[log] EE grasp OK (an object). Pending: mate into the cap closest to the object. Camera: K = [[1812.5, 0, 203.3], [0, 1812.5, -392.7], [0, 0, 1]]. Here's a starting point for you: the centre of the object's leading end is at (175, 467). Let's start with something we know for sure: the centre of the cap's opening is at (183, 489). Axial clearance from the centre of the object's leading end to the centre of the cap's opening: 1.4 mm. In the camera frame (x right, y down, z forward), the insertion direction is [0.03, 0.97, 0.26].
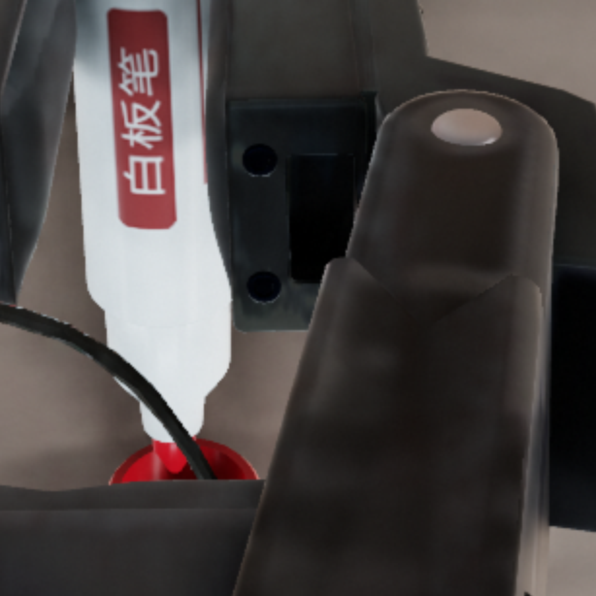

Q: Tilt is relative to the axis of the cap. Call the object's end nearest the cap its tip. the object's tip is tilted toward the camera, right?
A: no

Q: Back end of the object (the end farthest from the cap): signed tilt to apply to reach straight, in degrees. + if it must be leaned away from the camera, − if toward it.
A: 1.6°

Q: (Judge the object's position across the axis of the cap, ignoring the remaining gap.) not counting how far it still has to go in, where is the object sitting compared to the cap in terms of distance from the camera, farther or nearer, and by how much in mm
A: farther, 1.8 mm

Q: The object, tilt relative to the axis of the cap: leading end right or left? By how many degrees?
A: right, 0.5°

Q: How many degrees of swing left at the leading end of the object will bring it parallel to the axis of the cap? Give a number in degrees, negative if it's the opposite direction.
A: 0.5

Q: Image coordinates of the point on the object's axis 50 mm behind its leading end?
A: (155, 58)

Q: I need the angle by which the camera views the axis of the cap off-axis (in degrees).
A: 49.3°

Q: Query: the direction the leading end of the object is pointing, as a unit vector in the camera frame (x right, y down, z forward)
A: [0.04, 0.96, 0.28]

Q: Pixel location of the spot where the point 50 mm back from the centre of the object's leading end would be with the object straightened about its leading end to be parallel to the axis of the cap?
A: (159, 50)

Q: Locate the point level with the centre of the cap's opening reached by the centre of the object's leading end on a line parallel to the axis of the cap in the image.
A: (175, 477)
